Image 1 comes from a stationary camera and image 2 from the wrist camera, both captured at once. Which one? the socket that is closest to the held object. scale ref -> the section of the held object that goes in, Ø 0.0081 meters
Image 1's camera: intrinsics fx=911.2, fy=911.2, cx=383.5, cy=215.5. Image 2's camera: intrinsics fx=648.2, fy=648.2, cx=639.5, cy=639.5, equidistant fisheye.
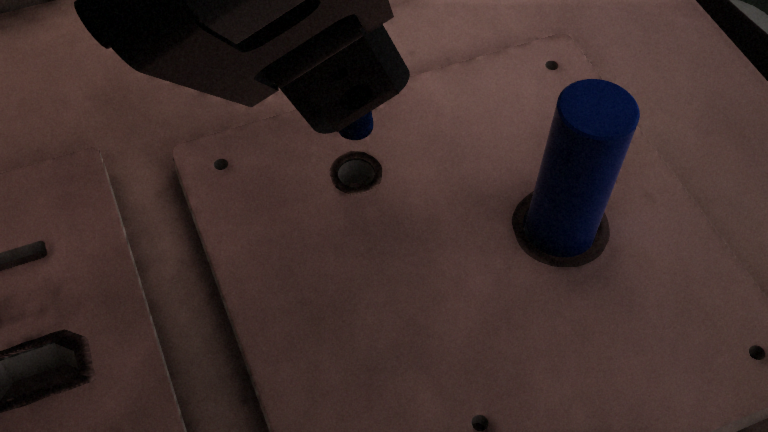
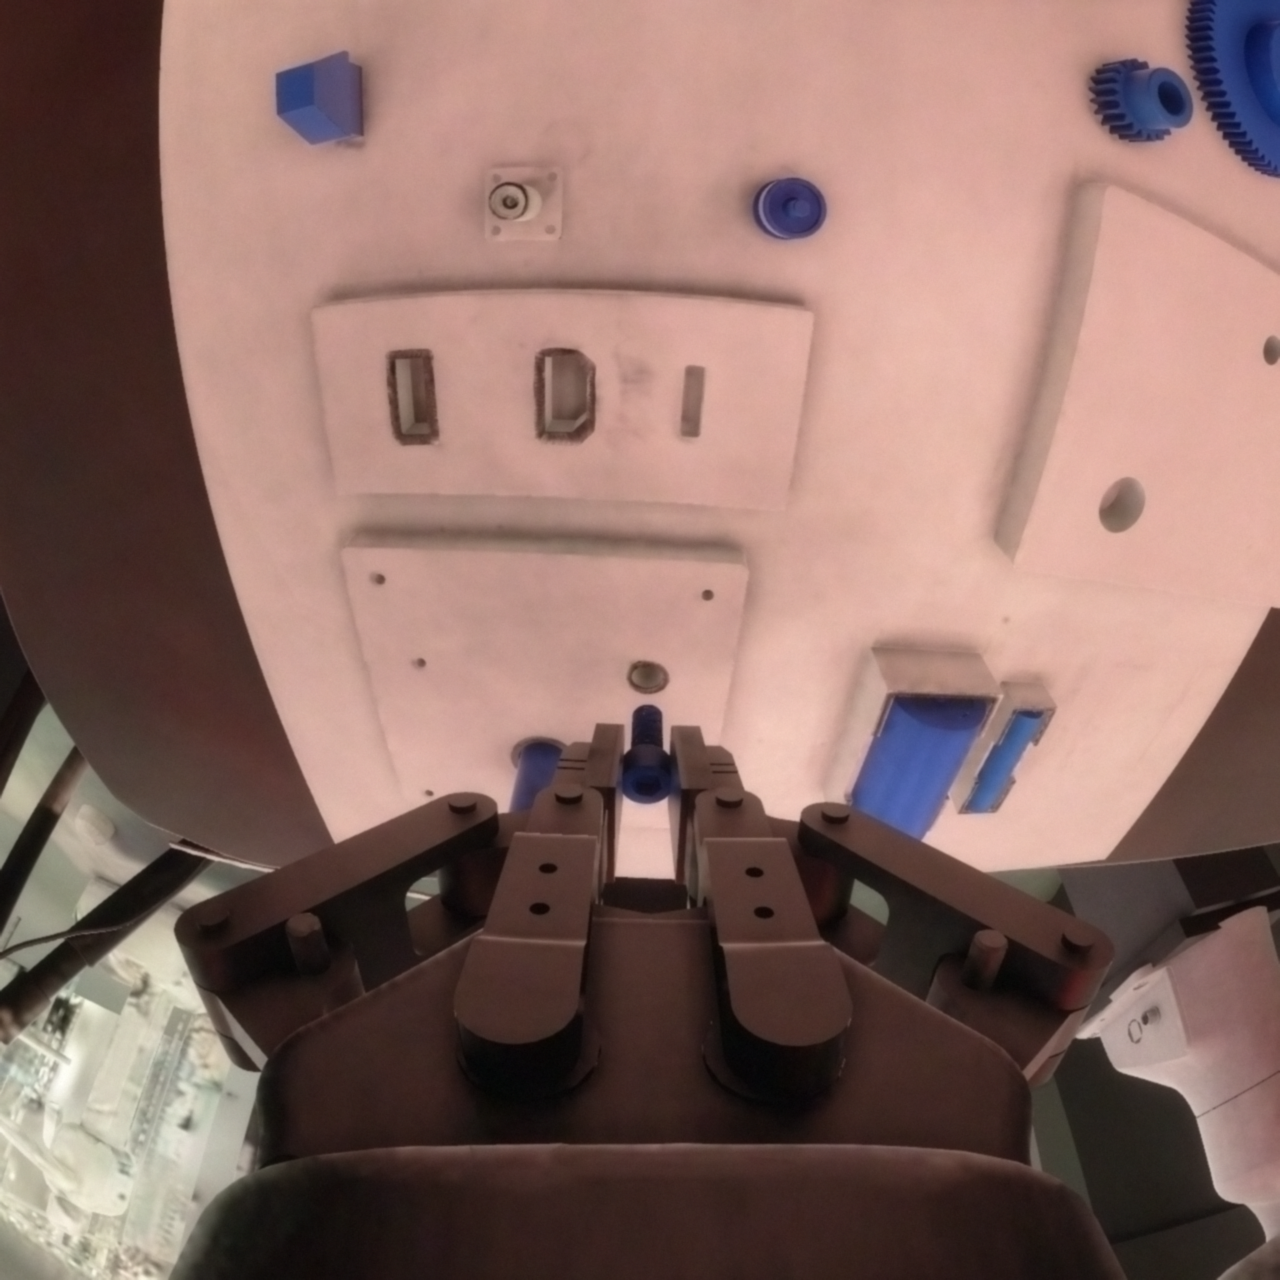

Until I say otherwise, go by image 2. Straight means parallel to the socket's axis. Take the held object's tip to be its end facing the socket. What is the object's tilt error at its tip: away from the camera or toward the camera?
The tip is off by 7° away from the camera.
